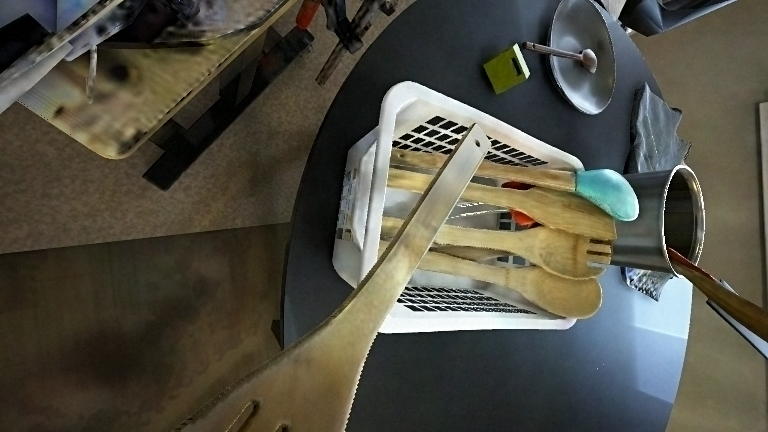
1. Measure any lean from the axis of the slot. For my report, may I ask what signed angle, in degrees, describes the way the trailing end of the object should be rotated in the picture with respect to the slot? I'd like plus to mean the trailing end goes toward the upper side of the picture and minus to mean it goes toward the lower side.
+4°
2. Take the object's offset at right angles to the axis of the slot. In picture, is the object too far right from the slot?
Yes
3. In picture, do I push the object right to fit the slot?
No
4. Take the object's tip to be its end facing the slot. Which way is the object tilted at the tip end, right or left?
Right
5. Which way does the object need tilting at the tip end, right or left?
Left
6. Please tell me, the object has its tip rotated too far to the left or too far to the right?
Too far to the right.
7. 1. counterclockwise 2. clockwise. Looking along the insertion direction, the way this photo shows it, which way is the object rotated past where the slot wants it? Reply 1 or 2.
1
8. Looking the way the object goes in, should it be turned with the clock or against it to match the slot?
With it
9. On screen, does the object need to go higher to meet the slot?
Yes
